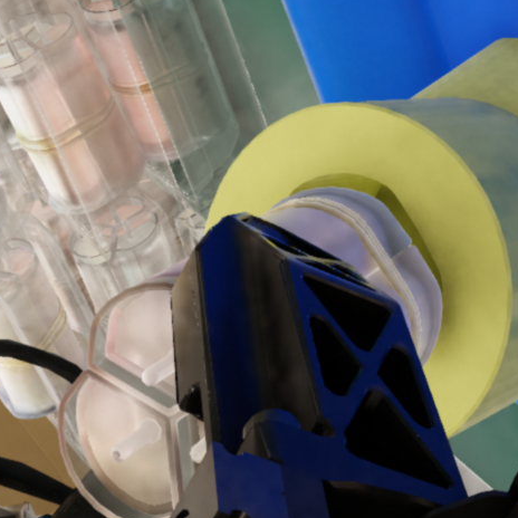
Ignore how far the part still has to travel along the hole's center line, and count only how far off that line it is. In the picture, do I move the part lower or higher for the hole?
Move it higher in the picture.

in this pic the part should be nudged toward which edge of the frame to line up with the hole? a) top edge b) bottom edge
a

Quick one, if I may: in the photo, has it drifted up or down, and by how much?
Down, 2.0 mm

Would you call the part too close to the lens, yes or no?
Yes

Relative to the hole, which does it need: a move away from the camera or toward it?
away

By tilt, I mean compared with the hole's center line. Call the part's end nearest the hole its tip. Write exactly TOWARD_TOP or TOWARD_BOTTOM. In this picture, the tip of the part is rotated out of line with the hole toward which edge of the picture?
TOWARD_TOP

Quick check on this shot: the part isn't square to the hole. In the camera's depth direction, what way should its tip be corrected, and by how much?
Toward the camera, 8°

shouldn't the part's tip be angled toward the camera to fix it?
yes

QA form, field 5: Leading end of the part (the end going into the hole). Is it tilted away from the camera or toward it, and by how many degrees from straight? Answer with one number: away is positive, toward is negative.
8°
